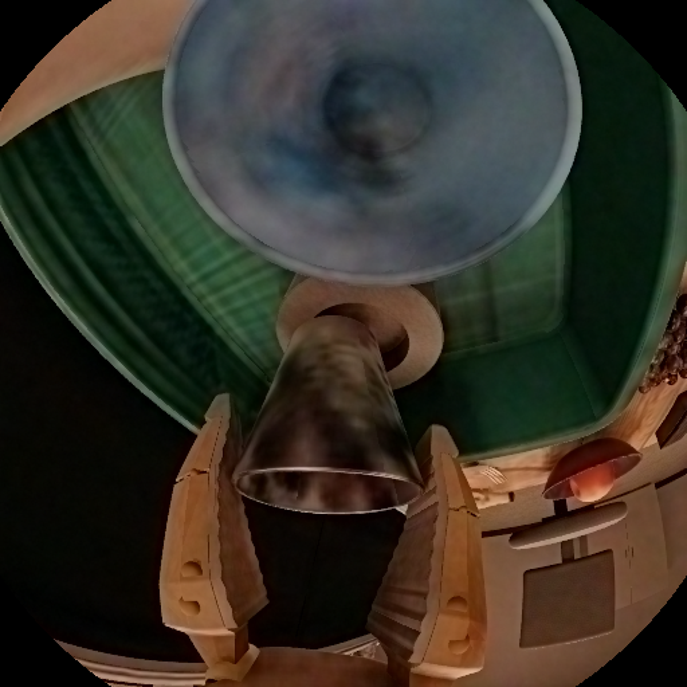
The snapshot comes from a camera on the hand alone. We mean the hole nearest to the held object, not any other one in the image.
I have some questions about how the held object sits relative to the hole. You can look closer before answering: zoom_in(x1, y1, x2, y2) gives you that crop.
zoom_in(150, 200, 490, 540)
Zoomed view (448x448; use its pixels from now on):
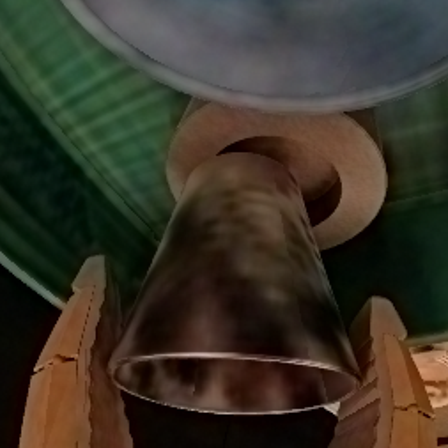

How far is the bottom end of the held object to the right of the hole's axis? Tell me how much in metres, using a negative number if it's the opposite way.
-0.0120

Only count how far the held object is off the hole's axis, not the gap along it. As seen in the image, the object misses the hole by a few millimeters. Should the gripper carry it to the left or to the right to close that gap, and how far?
To the right, 12.0 mm

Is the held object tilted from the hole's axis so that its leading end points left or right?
left

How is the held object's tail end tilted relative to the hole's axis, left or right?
right
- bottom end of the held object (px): (242,192)
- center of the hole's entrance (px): (273,190)
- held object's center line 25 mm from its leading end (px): (239,245)
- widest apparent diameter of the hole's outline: 136 px
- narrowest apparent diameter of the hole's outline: 96 px
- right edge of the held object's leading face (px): (297,197)
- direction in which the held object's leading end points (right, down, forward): [0.01, -0.72, 0.69]
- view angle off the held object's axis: 47°
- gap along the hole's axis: 0.0043 m
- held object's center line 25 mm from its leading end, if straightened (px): (230,243)
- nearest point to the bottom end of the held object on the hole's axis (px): (272,198)
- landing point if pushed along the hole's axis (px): (243,184)
